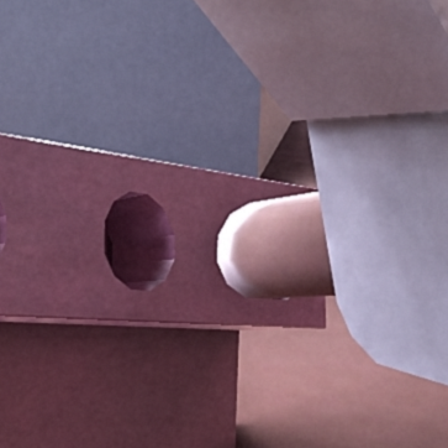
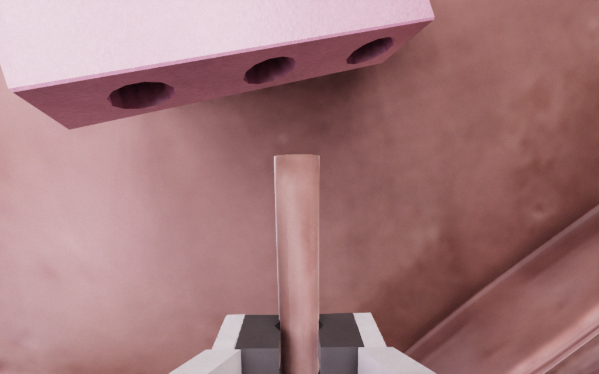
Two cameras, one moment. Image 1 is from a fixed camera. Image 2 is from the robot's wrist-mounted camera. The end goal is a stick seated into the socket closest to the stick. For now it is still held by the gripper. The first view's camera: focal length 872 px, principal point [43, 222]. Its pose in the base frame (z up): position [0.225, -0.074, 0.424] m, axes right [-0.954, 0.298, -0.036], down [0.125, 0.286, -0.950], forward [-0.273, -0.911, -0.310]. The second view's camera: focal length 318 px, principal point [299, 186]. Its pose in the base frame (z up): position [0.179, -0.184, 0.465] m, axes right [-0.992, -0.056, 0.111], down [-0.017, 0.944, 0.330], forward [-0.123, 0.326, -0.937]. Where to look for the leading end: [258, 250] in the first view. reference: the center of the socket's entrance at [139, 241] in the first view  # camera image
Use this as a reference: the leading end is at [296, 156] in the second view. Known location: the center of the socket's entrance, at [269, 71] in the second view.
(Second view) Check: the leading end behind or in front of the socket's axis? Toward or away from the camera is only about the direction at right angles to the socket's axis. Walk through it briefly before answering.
The second view: leading end at [296, 156], socket at [269, 71]
The first view: leading end at [258, 250], socket at [139, 241]
Let g be the gap along the axis, d the offset away from the second view's camera, and s the offset to the right in the second view
s ≈ -0.1 mm
In the second view it looks 21.5 mm out along the axis: 0.94 g + 0.34 d = 21.5
In the first view it looks 3.3 mm across the axis (down is positive): 0.99 d - 0.15 s = 3.3
Solving: g = 21.7 mm, d = 3.3 mm
=> behind
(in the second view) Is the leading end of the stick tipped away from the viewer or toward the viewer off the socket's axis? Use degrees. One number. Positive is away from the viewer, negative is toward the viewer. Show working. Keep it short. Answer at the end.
If it were straight, the stick would be seen about 85° from end-on
It's seen about 86° from end-on
Its back end leans 86 - 85 = 1° away from the viewer, so its leading end points toward the viewer
=> -1
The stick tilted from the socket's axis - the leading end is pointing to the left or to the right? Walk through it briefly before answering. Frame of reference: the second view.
Leading end at [296, 156]
50 mm back along its center line: [298, 347]
If it were straight, that would be at [356, 339]
The difference has a component of 57.2 px to the left
At about 3.83 px/mm, that's 57.2 / 3.83 = 14.9 mm
Its back end leans asin(14.9 / 50) = 17° that way, so its leading end points to the right
=> right
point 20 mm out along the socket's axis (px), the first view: [242, 226]
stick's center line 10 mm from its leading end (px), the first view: [305, 251]
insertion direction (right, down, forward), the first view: [-0.56, 0.11, 0.82]
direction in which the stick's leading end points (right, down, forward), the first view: [-0.30, 0.03, 0.95]
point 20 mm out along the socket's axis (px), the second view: [294, 148]
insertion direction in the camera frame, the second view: [-0.31, -0.95, -0.01]
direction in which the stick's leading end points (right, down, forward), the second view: [-0.01, -1.00, -0.02]
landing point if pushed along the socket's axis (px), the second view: [270, 75]
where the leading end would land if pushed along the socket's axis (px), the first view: [144, 263]
